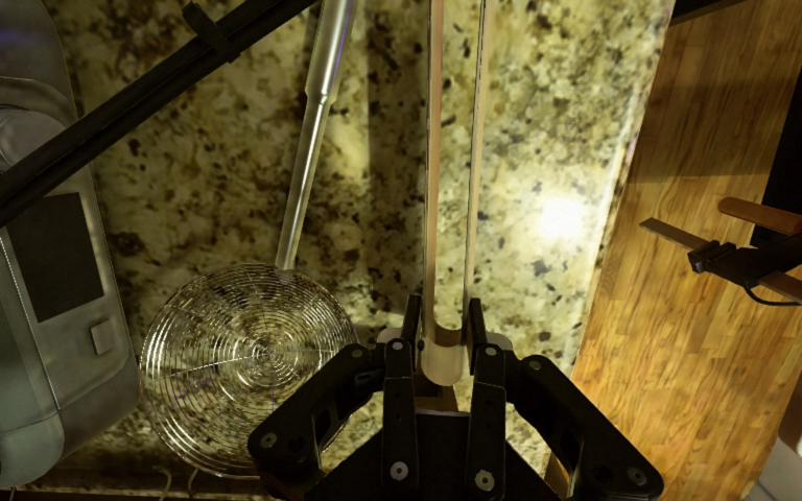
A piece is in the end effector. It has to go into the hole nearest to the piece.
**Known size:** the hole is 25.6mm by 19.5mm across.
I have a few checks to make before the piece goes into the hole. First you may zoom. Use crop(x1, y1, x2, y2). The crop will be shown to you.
crop(370, 230, 580, 440)
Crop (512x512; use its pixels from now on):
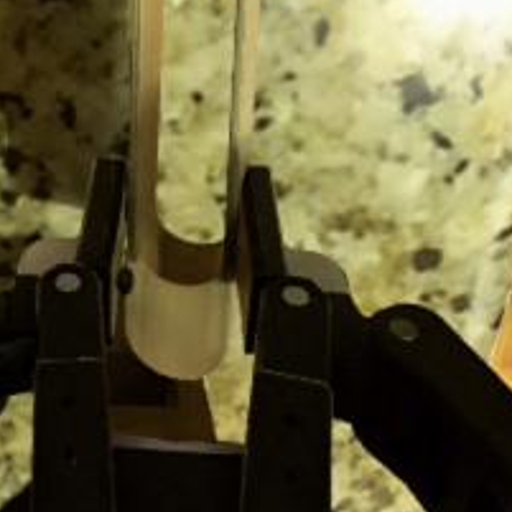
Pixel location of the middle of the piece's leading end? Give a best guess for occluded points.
(181, 354)
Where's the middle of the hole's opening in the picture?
(126, 378)
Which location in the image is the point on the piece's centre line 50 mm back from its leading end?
(190, 173)
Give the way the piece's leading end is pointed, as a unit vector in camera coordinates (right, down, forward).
[0.00, 0.94, 0.34]
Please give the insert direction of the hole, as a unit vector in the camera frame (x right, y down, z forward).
[-0.06, 0.94, 0.35]
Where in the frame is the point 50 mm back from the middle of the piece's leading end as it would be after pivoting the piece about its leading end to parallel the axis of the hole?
(204, 175)
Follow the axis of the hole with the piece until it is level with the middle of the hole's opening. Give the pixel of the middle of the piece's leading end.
(176, 397)
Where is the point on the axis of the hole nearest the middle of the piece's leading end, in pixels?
(130, 336)
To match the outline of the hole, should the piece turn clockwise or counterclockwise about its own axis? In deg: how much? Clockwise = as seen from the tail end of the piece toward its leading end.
counterclockwise, 20°
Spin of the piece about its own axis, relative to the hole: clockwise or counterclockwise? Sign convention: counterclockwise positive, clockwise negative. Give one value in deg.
-20
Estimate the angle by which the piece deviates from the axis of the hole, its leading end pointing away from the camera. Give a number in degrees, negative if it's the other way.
0
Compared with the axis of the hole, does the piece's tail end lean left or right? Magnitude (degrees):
left, 4°
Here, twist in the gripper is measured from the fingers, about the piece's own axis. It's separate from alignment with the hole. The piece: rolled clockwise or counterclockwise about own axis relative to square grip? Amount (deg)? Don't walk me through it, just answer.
clockwise, 12°
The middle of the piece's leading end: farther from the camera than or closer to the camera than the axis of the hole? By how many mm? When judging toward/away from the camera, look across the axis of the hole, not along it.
closer, 4 mm
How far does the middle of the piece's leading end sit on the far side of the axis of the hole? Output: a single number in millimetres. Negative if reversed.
-4
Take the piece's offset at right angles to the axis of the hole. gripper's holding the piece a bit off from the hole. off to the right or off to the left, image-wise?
to the right
